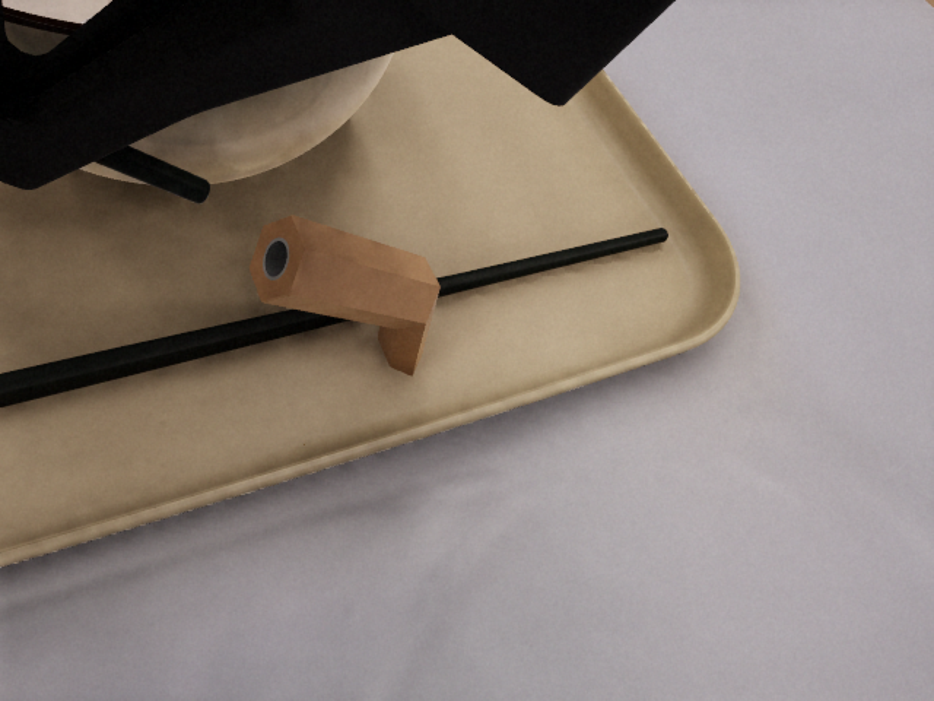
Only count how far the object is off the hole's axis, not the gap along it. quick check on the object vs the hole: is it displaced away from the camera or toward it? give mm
away from the camera, 2.9 mm
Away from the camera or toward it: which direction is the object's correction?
Toward the camera.
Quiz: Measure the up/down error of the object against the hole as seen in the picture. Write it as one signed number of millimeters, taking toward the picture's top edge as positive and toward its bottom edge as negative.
+7.6 mm
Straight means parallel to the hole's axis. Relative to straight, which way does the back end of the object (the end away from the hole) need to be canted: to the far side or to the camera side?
Camera side
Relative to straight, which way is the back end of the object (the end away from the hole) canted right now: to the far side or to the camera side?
Far side
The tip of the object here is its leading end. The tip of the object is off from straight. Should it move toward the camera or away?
away
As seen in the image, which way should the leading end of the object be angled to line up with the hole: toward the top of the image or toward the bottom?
top
